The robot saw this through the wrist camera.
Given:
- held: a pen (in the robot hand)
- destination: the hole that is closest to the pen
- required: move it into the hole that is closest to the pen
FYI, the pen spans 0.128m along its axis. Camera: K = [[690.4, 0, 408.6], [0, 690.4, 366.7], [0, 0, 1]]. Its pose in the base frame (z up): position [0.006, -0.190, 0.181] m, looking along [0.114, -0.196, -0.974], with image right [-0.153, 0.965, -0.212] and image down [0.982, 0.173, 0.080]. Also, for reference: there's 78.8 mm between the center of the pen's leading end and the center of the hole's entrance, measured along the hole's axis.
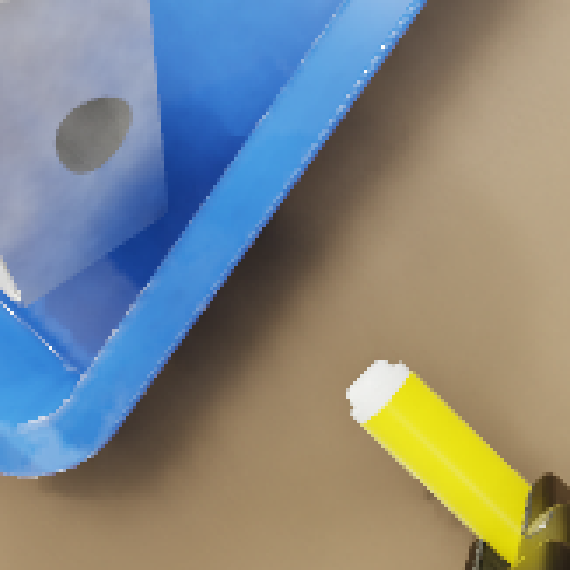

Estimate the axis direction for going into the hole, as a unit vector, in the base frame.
[-0.51, -0.86, 0.00]

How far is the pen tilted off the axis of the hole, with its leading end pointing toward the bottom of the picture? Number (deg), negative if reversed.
-2.7

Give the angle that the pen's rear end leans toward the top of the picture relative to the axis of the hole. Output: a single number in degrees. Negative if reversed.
-2.7

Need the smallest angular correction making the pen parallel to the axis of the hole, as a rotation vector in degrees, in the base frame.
[10, -6, 6]

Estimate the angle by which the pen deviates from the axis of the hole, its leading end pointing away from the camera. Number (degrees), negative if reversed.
-12.7

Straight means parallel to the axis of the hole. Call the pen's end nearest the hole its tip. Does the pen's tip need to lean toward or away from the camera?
It needs to lean away from the camera.

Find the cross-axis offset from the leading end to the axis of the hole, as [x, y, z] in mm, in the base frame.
[-1.6, 0.9, 1.3]

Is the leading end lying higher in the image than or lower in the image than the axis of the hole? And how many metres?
lower, 0.001 m

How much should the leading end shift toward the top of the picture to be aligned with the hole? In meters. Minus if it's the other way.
0.001

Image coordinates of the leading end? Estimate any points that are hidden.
[361, 376]

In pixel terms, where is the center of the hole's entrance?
[94, 135]

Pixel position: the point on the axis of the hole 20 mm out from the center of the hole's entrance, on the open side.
[160, 192]

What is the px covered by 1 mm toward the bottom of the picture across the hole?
4.6

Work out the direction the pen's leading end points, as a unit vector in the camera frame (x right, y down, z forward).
[-0.72, -0.69, -0.11]

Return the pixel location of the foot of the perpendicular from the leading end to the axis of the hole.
[365, 370]

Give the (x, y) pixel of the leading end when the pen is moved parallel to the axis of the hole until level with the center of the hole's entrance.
[94, 143]
